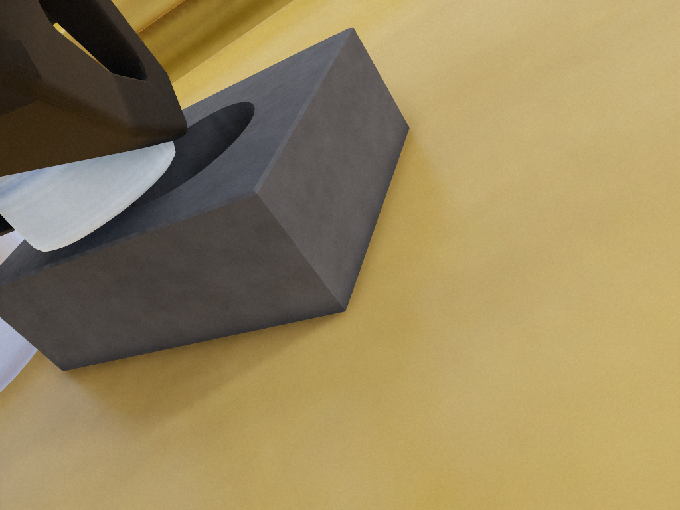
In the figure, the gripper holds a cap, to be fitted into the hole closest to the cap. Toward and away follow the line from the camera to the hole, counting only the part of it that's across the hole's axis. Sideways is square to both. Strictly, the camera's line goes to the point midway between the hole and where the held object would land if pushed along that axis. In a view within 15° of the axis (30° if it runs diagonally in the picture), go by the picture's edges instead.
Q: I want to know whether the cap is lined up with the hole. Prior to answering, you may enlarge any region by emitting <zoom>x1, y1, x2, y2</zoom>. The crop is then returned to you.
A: <zoom>0, 20, 410, 430</zoom>
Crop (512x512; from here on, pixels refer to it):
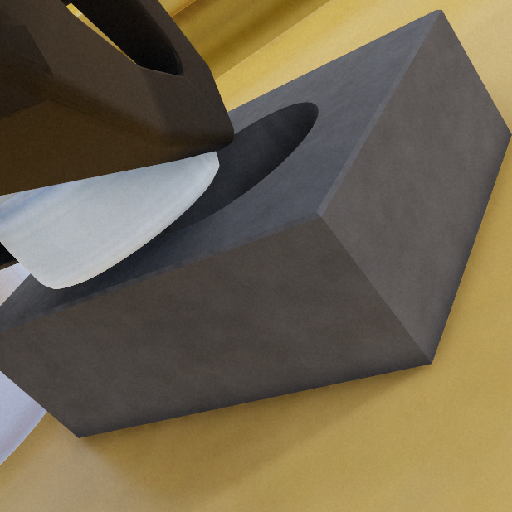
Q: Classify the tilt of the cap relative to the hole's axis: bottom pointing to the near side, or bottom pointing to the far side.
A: Near side
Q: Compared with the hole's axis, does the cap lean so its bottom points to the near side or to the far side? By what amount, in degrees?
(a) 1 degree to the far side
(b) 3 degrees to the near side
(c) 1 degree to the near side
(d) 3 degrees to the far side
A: b
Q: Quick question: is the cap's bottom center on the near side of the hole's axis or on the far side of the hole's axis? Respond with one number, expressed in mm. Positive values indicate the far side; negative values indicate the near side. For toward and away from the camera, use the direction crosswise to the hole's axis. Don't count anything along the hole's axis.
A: -4.1
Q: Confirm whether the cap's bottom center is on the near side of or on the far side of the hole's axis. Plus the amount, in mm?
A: 4.1 mm to the near side
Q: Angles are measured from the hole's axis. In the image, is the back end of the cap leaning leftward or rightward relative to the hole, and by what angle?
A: Rightward, 2°
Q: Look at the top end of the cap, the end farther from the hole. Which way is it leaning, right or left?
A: Right
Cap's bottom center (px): (138, 225)
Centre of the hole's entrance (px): (232, 165)
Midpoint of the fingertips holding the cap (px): (132, 159)
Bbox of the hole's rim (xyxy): [149, 102, 318, 233]
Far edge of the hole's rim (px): (213, 150)
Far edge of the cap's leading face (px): (132, 208)
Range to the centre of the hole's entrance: 13.9 cm
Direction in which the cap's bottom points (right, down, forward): [0.51, 0.74, 0.44]
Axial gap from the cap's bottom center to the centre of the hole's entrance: 2.7 mm
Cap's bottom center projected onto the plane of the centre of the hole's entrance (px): (150, 237)
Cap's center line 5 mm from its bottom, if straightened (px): (116, 200)
